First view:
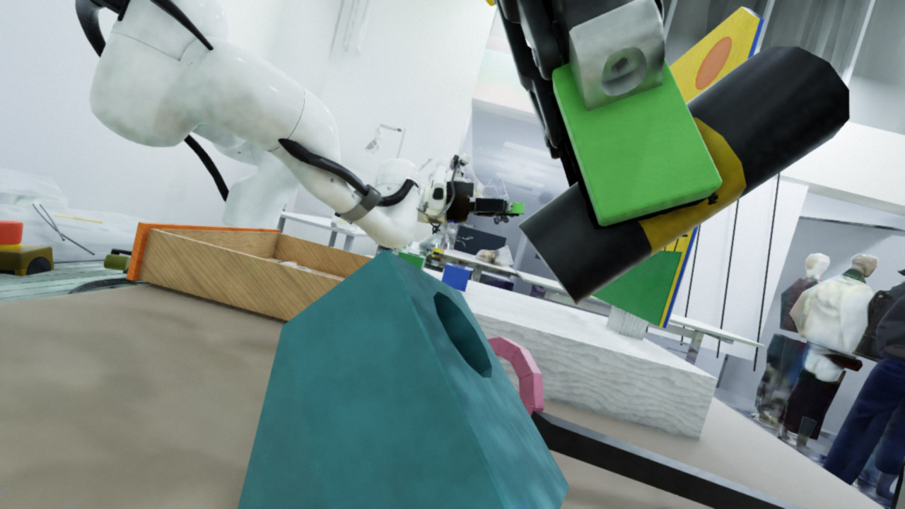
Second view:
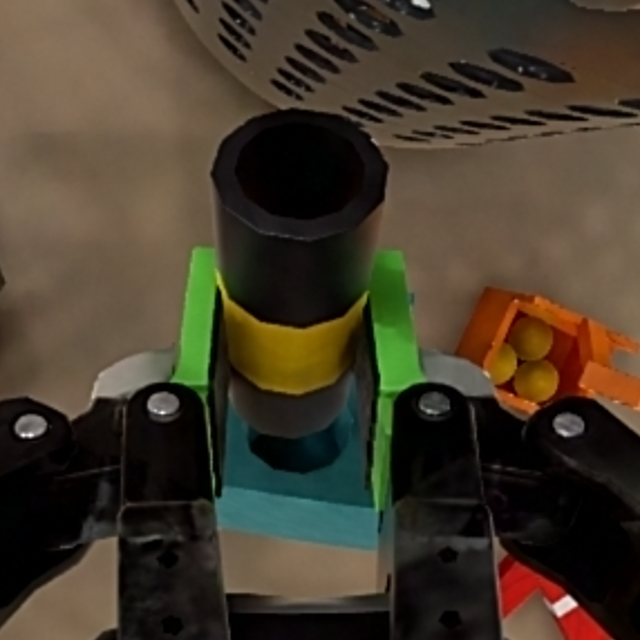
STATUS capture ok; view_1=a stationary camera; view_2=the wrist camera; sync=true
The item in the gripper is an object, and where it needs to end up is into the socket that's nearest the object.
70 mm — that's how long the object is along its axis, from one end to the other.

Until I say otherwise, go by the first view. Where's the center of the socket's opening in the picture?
(463, 333)
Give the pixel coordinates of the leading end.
(545, 264)
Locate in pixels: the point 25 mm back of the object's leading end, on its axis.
(625, 208)
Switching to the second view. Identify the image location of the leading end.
(288, 383)
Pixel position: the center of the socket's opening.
(297, 423)
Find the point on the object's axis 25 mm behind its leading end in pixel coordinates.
(291, 325)
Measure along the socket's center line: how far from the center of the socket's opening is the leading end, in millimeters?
29.1 mm
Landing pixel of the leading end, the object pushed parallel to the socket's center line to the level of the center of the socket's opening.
(286, 436)
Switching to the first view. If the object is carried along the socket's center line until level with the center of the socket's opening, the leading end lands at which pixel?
(459, 321)
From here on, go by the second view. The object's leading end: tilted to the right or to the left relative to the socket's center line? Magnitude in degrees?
0°
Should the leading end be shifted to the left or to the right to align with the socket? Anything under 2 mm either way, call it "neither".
right
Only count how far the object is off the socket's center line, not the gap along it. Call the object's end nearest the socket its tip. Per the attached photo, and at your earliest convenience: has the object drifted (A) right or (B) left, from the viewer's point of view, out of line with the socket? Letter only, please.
B
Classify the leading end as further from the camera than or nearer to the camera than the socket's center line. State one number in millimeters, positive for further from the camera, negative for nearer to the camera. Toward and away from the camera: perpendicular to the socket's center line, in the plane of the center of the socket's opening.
-3.9
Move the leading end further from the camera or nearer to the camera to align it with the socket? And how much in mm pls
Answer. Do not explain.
further, 3.9 mm
